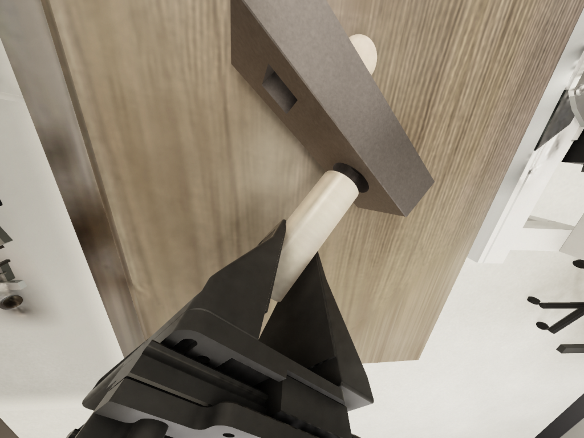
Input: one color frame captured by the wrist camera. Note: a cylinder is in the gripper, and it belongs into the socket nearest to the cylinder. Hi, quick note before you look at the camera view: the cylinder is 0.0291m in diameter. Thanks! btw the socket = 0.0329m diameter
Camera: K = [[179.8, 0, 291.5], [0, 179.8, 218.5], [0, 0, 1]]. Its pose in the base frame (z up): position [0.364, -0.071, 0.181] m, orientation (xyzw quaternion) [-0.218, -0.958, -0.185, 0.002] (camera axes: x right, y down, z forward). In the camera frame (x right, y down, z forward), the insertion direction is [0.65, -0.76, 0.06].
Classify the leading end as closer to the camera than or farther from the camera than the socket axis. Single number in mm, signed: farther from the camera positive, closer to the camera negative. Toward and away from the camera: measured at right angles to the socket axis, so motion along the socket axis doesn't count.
-7.1
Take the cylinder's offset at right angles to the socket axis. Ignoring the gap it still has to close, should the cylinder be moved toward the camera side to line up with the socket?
No
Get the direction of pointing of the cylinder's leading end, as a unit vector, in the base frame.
[-0.86, -0.32, -0.39]
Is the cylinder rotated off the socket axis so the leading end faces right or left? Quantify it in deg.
left, 3 degrees
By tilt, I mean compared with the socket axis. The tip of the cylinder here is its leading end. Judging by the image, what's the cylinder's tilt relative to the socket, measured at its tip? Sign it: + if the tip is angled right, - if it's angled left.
-3°
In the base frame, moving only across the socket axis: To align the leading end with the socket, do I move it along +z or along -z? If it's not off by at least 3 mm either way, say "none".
-z
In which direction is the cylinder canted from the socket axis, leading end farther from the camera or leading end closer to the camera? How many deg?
farther, 7 degrees
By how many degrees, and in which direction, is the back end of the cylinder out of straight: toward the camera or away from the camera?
7°, toward the camera
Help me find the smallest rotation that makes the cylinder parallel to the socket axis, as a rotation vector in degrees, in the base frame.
[-3, 7, 0]
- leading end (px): (340, 185)
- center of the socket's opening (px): (350, 178)
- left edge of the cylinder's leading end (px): (324, 173)
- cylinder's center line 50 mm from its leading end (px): (299, 238)
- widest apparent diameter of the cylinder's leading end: 40 px
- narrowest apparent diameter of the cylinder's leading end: 20 px
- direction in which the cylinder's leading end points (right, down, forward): [0.61, -0.77, 0.19]
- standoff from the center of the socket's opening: 11.7 mm
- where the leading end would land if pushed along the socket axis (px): (350, 173)
